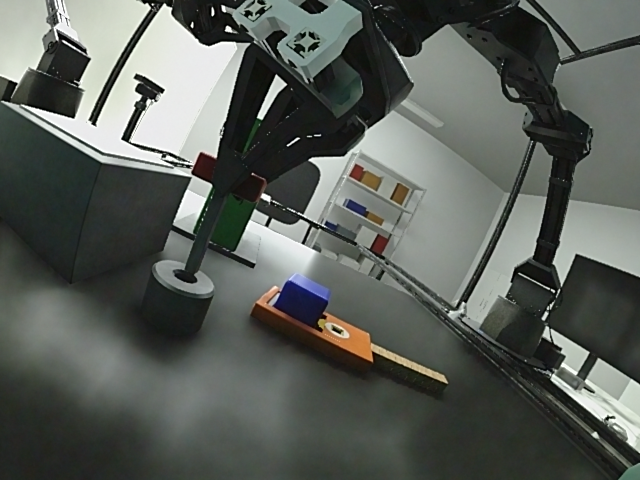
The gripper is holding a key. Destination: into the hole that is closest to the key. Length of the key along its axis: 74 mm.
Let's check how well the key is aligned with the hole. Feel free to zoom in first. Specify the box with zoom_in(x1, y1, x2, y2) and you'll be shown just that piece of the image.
zoom_in(140, 210, 240, 310)
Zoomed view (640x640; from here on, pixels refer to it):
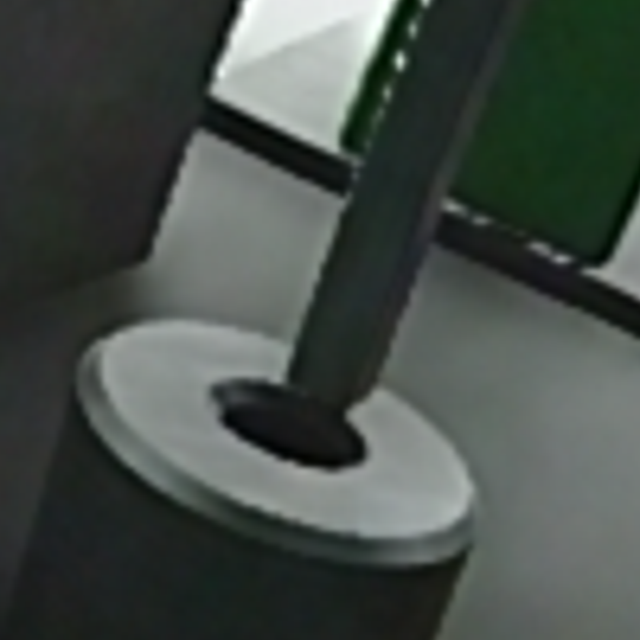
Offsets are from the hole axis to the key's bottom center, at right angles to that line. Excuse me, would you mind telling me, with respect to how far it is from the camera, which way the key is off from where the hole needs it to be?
Too far from the camera
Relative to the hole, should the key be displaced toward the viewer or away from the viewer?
Toward the viewer
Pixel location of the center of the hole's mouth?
[287, 423]
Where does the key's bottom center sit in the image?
[326, 391]
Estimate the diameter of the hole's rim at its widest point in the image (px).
163
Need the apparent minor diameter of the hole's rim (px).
67
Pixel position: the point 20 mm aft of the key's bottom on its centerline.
[390, 217]
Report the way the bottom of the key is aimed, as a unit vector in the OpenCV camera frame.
[-0.43, 0.89, 0.12]
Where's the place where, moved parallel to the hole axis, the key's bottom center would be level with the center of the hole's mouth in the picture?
[321, 405]
